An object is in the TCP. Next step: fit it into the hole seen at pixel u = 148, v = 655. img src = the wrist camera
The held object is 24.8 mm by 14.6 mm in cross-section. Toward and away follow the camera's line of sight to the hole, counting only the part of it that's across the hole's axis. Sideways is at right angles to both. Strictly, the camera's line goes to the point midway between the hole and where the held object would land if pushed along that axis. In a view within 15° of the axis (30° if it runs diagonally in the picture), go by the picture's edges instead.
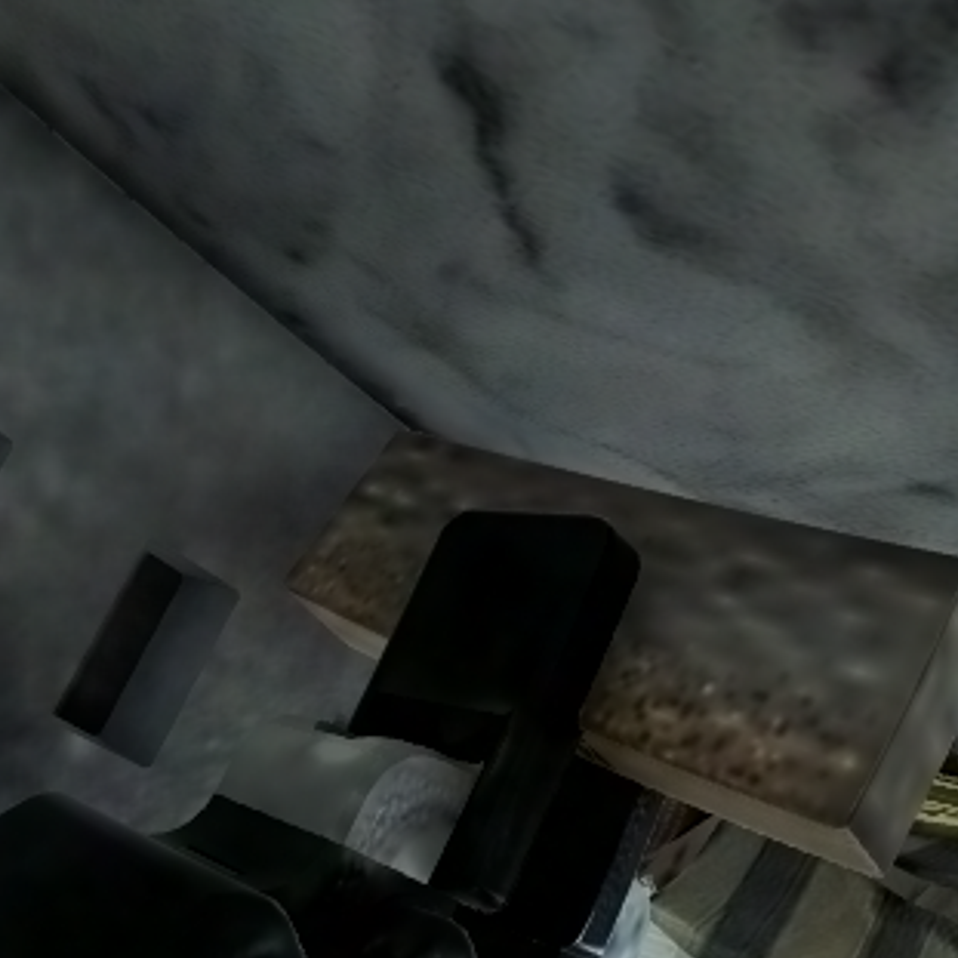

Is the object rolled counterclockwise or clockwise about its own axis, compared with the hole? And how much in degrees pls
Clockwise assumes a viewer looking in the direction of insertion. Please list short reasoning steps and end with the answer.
Across its leading end, its midline runs from (312, 615) to (427, 459)
Matched to the hole, that would run from (320, 621) to (420, 452)
So it's rolled about 8° clockwise
=> Clockwise, 8°
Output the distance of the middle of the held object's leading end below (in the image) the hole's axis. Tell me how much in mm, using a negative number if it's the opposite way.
-22.1
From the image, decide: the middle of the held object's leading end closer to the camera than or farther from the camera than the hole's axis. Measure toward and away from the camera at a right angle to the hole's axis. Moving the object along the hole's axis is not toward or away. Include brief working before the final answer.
Leading end at (371, 536), hole at (148, 655)
Gap along the axis ≈ 11.6 mm
Pushed straight in, it lands at (316, 525)
Its miss has a component of 123.9 px farther from the camera
Scale that way ≈ 6.62 px/mm
Offset = 123.9 / 6.62 = 18.7 mm
=> Farther
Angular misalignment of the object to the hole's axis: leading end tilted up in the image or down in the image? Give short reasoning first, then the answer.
Leading end at (371, 536)
50 mm back along its center line: (697, 652)
If it were straight, that would be at (708, 586)
The difference has a component of 65.9 px down in the image
At about 10.56 px/mm, that's 65.9 / 10.56 = 6.2 mm
Its tail end leans asin(6.2 / 50) = 7° that way, so its leading end points up in the image
=> Up
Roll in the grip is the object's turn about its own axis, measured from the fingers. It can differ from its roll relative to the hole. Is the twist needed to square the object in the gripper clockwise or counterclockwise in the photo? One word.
counterclockwise
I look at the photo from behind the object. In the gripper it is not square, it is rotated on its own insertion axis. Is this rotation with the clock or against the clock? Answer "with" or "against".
with
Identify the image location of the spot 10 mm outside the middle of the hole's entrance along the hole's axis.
(190, 673)
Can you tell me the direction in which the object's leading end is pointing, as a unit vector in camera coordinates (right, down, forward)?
[-0.62, -0.03, 0.78]
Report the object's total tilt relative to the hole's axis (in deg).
7°
